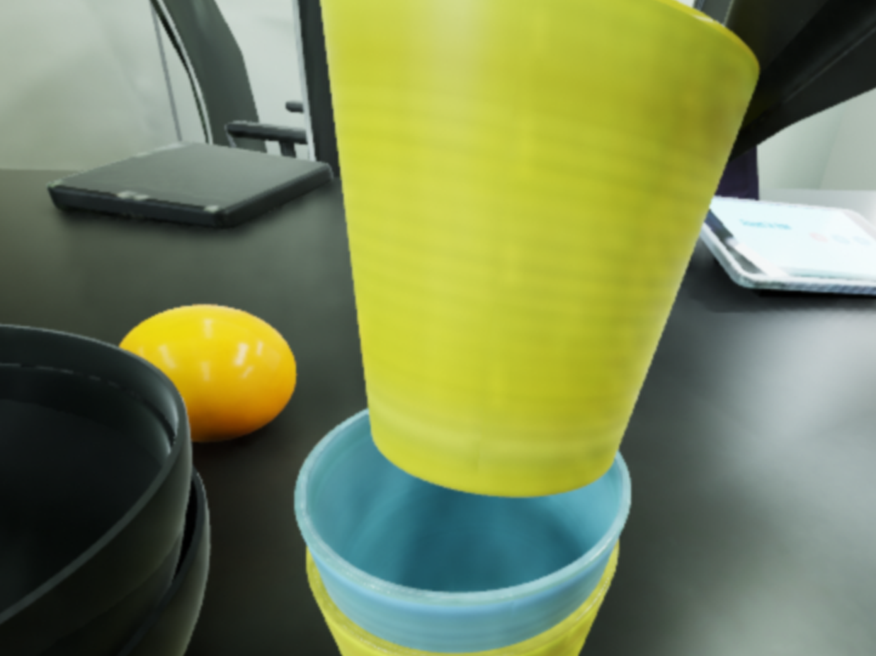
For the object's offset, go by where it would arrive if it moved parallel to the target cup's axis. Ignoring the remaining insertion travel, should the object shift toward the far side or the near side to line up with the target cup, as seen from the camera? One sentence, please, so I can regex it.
It should shift toward the far side.
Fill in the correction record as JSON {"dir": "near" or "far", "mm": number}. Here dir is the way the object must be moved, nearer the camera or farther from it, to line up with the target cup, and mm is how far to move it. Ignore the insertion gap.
{"dir": "far", "mm": 2}
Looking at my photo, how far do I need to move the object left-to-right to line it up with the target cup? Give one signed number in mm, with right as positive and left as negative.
-5 mm
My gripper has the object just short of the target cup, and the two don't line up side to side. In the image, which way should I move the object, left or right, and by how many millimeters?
Left, 5 mm
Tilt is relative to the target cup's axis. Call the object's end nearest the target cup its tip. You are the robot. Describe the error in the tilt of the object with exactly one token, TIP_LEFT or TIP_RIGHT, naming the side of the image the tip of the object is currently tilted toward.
TIP_LEFT
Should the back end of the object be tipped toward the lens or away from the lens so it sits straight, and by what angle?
Toward the lens, 12°
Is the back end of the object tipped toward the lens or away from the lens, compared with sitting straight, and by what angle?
Away from the lens, 12°
